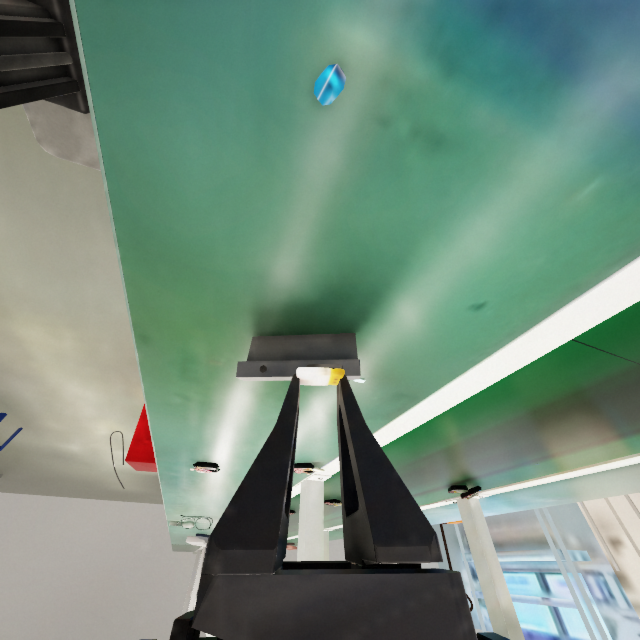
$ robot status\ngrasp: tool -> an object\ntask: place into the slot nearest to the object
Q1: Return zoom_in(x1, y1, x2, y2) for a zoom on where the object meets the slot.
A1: zoom_in(260, 340, 360, 440)
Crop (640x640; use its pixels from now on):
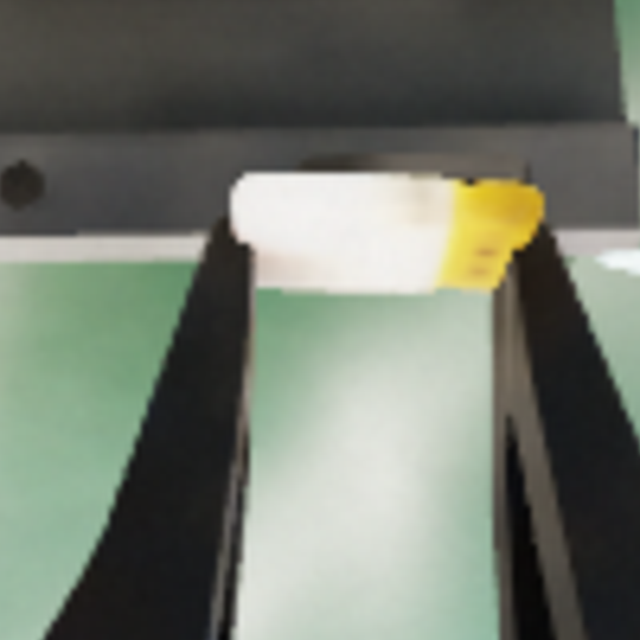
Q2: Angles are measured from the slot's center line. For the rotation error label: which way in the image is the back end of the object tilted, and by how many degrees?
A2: Right, 8°
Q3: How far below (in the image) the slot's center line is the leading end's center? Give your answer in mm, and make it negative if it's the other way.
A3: 14
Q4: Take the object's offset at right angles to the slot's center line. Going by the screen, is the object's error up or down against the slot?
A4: The error is down on the screen.
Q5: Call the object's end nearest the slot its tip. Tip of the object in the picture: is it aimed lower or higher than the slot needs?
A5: lower
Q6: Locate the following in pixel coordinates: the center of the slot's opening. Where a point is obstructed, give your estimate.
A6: (412, 179)
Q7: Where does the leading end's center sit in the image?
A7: (375, 275)
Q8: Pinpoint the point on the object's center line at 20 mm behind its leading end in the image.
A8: (388, 200)
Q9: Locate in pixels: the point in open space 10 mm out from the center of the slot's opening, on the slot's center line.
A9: (406, 160)
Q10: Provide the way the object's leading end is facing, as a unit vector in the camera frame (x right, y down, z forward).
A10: [-0.05, 0.49, 0.87]
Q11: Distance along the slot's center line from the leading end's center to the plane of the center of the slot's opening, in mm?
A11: Unclear when looking along the axis: probably 24 to 43 mm. A side view would help.
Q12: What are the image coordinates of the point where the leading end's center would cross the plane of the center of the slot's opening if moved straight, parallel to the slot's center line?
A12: (400, 316)
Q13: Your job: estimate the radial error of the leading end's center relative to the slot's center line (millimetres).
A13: 14 mm
